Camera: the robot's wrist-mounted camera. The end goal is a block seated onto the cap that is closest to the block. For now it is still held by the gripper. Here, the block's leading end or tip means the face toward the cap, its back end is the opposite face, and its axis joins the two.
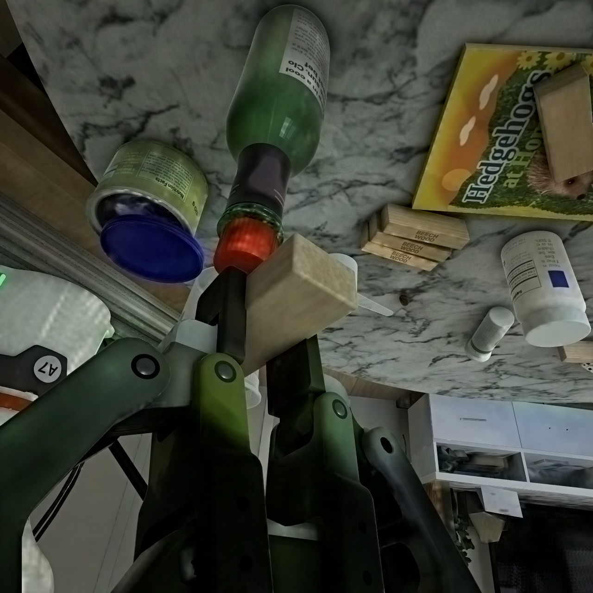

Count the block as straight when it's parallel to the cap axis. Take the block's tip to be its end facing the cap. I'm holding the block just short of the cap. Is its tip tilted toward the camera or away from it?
Away from the camera.
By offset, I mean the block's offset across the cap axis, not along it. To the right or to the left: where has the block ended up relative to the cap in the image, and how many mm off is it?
To the right, 7.7 mm
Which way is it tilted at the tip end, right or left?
left
